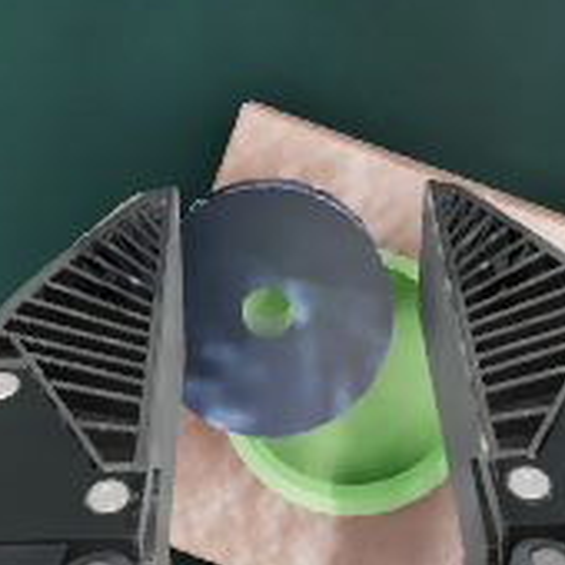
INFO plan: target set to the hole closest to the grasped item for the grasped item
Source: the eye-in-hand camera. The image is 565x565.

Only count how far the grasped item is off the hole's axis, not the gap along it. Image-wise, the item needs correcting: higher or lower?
Lower

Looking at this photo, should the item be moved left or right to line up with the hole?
It should be moved right.

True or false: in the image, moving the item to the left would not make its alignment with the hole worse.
False
